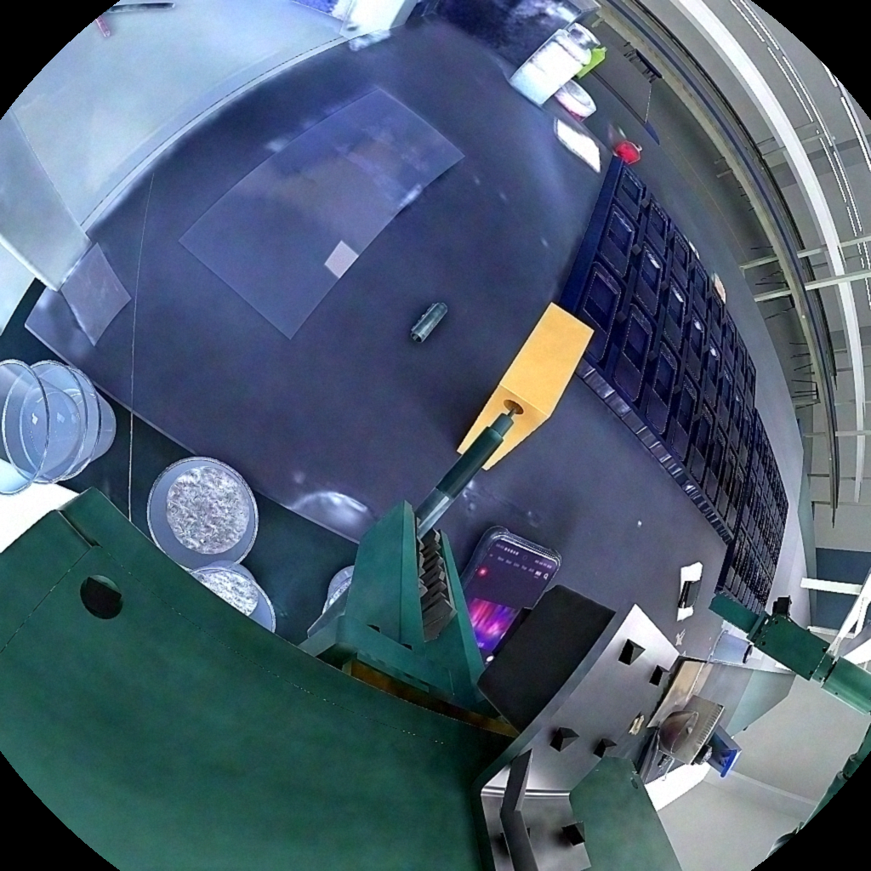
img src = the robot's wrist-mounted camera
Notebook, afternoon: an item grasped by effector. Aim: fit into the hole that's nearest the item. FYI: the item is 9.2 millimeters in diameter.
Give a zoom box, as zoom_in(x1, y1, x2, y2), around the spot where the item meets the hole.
zoom_in(440, 370, 570, 500)
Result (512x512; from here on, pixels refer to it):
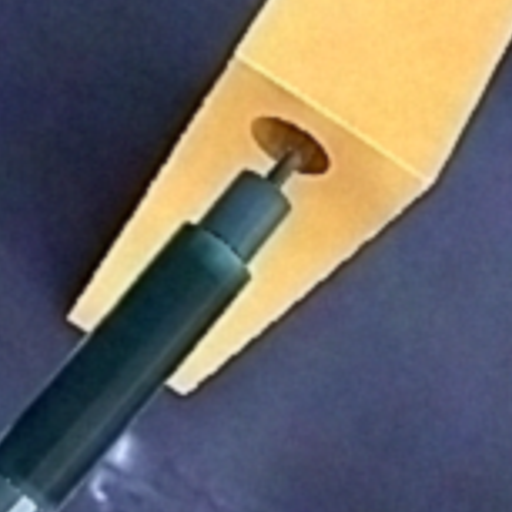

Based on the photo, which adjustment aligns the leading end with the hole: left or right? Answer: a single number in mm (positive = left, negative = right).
1

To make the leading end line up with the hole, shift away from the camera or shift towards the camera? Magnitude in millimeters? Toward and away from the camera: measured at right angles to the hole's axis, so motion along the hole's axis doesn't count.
10 mm away

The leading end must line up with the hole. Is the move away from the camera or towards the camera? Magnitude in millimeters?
10 mm away

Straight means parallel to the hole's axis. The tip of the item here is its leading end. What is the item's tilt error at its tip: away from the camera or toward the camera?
The tip is off by 7° toward the camera.

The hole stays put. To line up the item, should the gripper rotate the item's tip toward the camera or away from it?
Rotate the tip 7° away from the camera.

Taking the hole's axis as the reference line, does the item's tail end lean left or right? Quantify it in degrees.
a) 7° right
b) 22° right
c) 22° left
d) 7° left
d

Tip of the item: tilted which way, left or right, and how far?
7° to the right
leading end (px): [297, 151]
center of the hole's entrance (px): [289, 146]
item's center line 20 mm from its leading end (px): [178, 296]
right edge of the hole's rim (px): [328, 170]
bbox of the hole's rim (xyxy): [250, 116, 329, 175]
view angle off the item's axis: 70°
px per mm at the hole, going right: 9.0
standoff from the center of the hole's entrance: 5 mm
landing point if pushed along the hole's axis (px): [319, 115]
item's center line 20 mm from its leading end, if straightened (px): [202, 306]
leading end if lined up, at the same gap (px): [268, 181]
